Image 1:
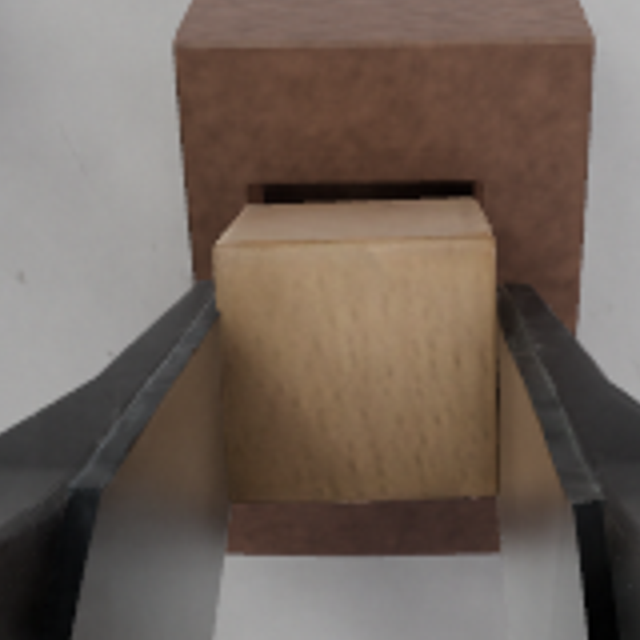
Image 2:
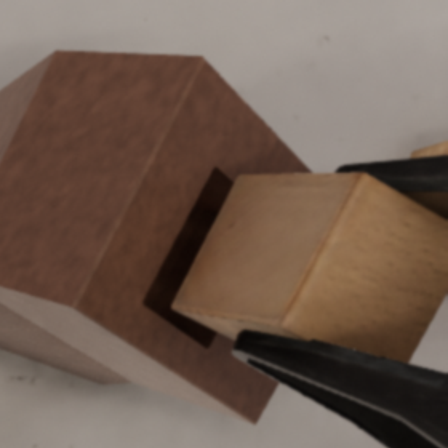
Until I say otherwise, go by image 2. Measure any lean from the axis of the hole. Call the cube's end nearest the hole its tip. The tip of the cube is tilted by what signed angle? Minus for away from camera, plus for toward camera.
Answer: -19°
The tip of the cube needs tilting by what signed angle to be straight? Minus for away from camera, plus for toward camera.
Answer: +19°
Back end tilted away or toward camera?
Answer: toward
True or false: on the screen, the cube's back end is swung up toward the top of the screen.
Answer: True
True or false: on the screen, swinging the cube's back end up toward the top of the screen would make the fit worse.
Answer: True
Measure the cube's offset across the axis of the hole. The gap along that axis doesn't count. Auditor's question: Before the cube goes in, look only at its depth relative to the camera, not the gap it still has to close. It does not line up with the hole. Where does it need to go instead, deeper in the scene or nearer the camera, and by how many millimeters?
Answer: Deeper in the scene, 1.9 mm
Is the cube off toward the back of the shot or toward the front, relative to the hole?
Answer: Toward the front
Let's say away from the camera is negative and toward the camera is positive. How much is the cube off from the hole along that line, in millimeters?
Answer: +1.9 mm
